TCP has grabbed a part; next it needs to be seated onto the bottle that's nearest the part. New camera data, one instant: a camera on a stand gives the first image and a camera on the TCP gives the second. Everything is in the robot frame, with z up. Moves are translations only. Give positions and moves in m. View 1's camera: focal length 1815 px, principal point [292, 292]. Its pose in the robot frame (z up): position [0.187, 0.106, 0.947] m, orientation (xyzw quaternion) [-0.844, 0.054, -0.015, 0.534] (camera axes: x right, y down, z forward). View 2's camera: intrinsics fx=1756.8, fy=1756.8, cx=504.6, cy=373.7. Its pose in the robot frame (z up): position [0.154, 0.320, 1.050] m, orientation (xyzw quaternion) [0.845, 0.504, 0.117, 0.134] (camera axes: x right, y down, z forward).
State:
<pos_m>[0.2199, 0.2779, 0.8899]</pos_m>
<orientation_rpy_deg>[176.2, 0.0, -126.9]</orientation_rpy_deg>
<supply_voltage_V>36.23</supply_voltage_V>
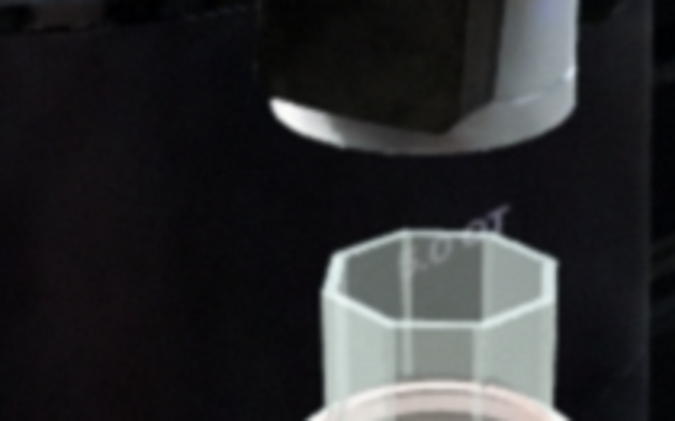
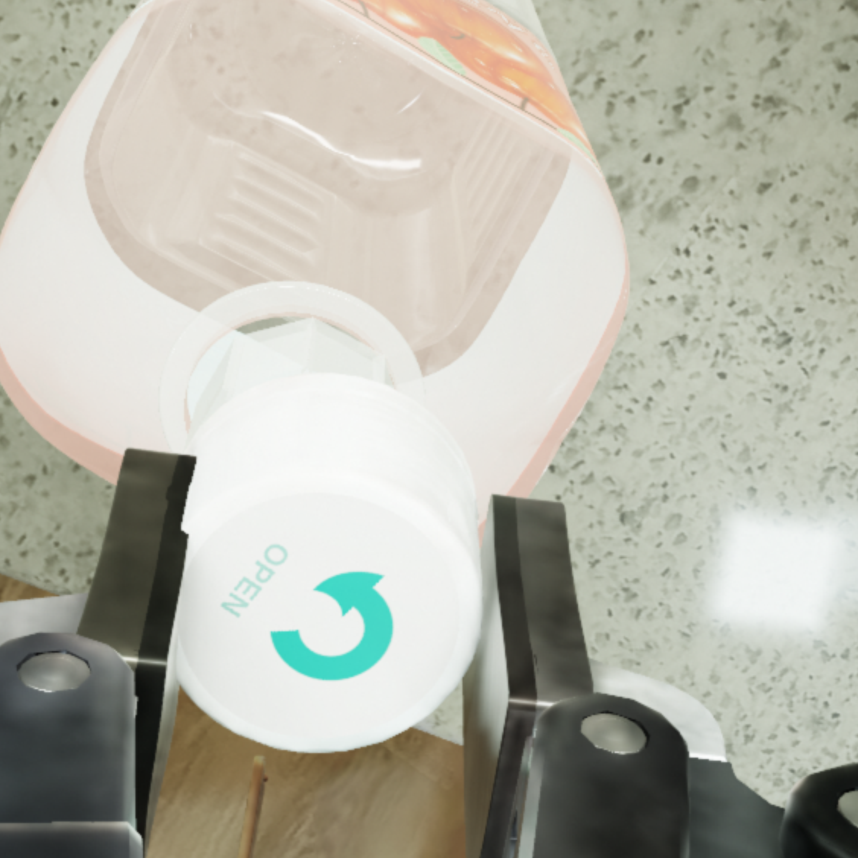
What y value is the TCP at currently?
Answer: 0.2779 m
